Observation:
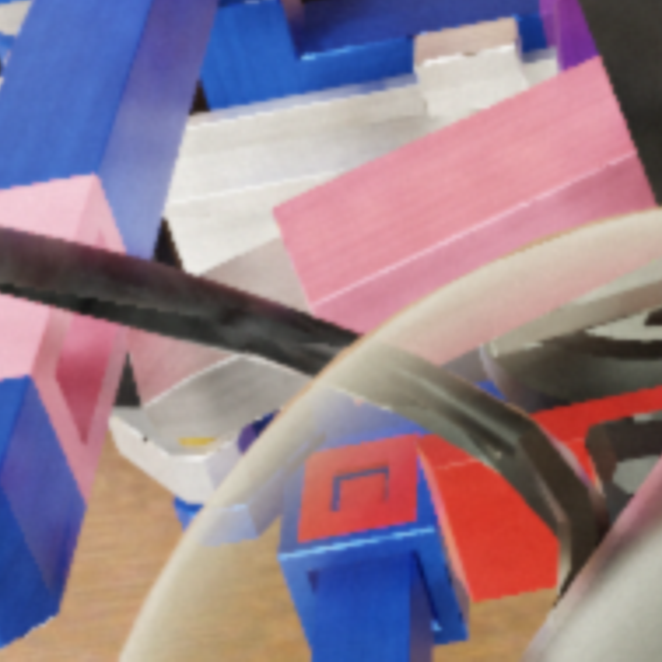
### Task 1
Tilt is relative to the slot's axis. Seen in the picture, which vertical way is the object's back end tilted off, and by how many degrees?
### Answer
Up, 15°
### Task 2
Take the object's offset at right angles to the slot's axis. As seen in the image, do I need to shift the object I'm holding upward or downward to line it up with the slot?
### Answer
upward
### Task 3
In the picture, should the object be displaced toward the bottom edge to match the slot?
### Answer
No
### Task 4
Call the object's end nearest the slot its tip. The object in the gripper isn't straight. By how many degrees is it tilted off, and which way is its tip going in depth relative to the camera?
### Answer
10°, tip toward the camera
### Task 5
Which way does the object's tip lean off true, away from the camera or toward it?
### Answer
Toward
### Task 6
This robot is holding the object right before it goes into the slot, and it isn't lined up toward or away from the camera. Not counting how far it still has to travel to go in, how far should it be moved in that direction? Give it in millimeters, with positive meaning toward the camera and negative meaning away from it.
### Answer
+3.1 mm
